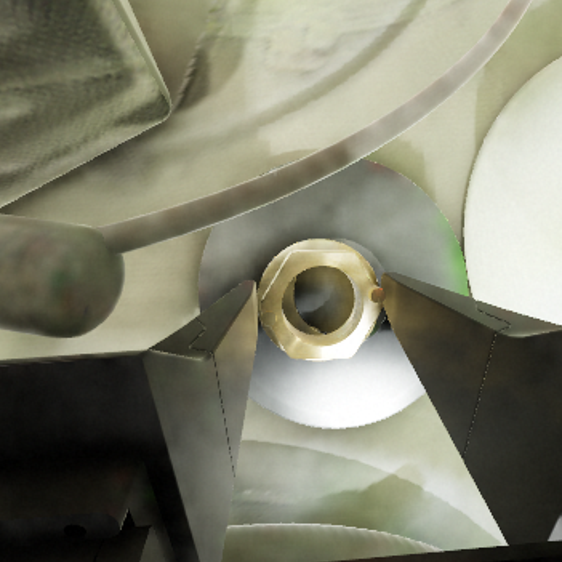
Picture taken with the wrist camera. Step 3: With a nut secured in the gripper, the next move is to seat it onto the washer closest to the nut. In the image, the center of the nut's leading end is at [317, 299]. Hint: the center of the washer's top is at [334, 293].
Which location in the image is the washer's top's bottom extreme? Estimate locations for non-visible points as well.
[335, 351]

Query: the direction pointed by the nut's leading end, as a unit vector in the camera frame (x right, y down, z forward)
[-0.05, -0.09, 0.99]

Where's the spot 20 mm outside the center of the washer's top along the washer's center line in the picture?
[346, 295]

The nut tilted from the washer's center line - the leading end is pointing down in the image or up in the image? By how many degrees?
Up, 10.2°

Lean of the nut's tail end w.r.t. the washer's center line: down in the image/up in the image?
Down

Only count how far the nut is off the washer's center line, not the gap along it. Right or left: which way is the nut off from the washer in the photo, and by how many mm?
Left, 7.6 mm

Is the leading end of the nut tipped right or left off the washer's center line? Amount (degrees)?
Left, 0.1°

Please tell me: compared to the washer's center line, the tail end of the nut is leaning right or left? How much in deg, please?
Right, 0.1°
